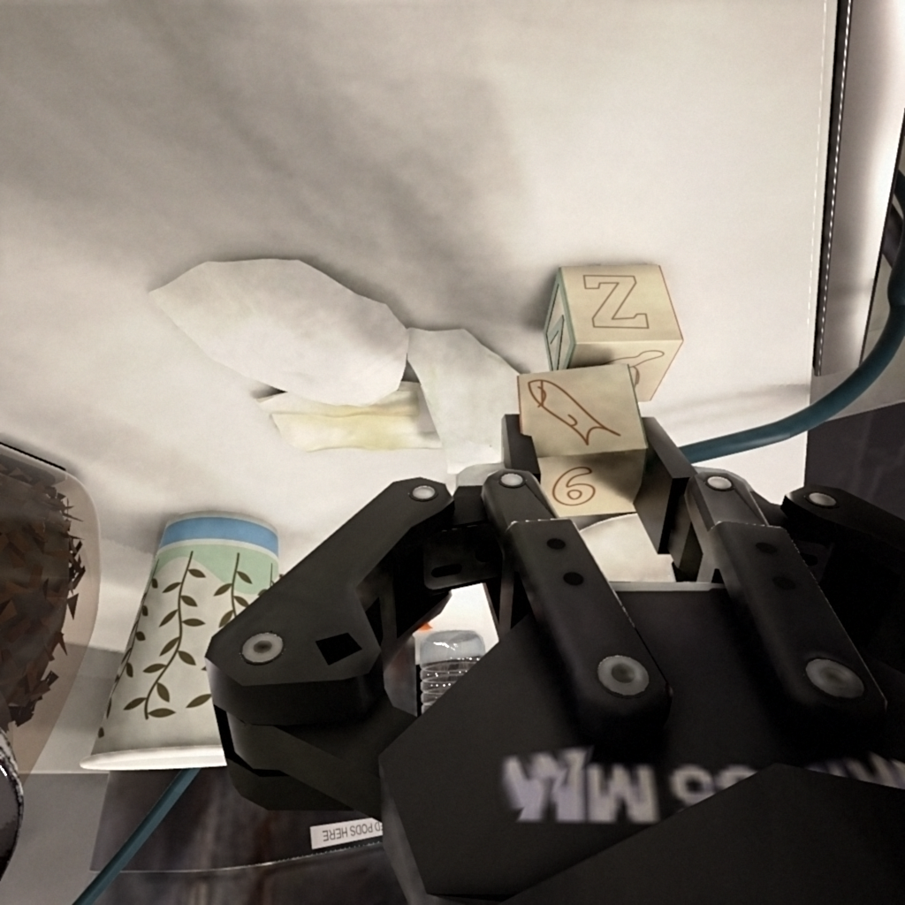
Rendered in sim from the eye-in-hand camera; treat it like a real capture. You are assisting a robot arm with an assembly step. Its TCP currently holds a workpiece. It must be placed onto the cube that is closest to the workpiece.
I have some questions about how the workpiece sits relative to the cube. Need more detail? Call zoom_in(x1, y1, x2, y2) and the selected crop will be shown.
zoom_in(310, 240, 720, 650)
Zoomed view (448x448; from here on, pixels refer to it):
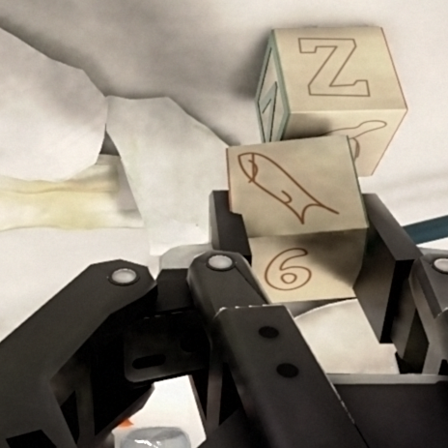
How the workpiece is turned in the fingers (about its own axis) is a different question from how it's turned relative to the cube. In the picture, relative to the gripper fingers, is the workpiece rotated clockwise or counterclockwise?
It's rotated counterclockwise.
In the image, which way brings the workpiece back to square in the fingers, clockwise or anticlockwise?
clockwise
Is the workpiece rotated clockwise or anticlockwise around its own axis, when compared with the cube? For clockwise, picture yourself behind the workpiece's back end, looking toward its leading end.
anticlockwise
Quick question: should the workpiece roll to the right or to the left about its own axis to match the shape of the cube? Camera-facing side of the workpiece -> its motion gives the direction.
right
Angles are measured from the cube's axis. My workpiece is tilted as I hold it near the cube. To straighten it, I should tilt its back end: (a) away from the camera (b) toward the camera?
a
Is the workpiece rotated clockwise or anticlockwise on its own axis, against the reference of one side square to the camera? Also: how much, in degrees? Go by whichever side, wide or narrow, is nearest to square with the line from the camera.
4.8° clockwise
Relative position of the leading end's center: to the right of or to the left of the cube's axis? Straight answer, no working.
left
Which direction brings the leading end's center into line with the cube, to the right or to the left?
right
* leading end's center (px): [286, 178]
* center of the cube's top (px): [333, 147]
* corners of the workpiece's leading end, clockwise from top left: [225, 146], [347, 133], [341, 208], [233, 217]
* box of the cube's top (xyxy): [266, 109, 410, 180]
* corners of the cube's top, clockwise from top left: [288, 112], [410, 109], [372, 177], [266, 180]
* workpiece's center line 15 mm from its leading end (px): [292, 222]
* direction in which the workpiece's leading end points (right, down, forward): [0.02, -0.80, 0.61]
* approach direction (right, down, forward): [-0.05, -0.87, 0.49]
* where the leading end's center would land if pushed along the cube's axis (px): [283, 161]
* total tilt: 8.7°
